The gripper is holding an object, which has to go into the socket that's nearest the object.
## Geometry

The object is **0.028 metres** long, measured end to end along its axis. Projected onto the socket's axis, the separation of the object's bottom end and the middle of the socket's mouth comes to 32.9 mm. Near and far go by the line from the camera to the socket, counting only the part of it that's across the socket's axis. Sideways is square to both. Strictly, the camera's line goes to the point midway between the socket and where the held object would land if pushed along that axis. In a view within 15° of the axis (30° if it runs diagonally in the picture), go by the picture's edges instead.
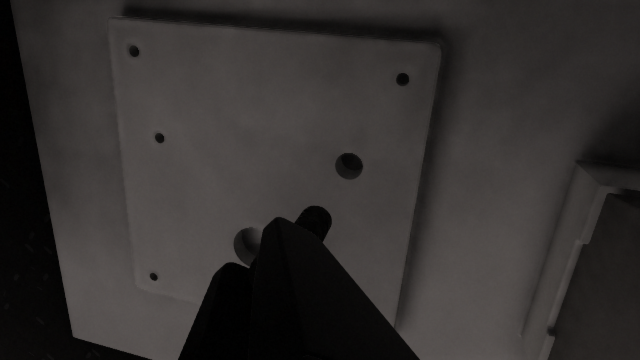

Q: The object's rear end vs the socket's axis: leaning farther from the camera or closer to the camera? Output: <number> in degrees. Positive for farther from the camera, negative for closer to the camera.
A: 0

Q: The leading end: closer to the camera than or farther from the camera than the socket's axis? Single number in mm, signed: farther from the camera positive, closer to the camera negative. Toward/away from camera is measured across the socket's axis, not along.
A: +4.4

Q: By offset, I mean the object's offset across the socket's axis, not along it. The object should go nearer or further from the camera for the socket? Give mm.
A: Nearer, 4.4 mm.

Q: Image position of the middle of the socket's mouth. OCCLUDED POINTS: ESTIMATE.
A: (348, 166)

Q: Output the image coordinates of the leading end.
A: (316, 219)

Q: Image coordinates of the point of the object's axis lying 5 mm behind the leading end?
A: (311, 227)

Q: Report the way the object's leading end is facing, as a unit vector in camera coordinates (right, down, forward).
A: [0.25, -0.33, 0.91]

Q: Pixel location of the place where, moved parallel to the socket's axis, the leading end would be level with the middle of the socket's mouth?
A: (342, 177)
